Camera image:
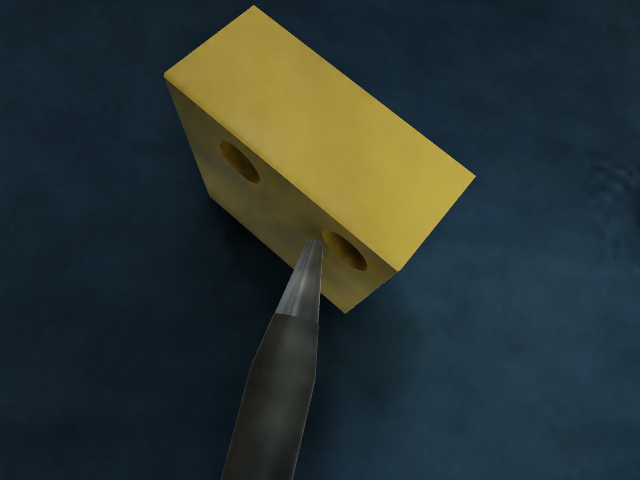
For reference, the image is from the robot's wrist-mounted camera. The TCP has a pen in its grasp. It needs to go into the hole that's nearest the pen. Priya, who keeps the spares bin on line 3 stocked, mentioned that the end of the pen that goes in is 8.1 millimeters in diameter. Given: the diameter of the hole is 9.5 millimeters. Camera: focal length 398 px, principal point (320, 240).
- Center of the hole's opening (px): (344, 250)
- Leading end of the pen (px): (315, 242)
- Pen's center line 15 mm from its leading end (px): (292, 332)
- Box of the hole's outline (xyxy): [322, 230, 367, 270]
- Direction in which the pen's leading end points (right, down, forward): [0.22, -0.92, 0.32]
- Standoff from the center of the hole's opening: 2 mm
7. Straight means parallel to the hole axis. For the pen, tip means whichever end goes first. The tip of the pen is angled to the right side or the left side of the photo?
It is angled to the left side.
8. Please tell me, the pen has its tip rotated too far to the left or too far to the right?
Too far to the left.
